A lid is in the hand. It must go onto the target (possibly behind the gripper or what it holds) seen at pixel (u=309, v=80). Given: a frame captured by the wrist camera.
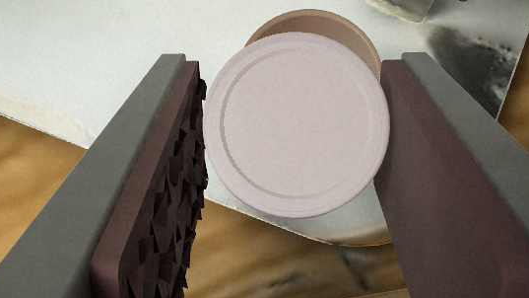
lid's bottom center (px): (294, 129)
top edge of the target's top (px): (309, 7)
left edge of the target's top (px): (234, 81)
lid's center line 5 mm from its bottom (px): (296, 123)
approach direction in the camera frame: [0.01, 0.09, 1.00]
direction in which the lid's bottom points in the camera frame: [0.01, 0.08, 1.00]
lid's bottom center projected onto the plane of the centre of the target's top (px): (292, 137)
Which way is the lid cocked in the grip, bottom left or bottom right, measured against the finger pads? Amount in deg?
1° left
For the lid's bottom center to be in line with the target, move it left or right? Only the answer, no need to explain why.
right
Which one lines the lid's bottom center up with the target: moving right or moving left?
right
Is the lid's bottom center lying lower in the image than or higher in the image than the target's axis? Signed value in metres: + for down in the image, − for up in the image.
0.008
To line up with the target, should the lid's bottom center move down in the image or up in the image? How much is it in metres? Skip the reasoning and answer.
0.008 m up
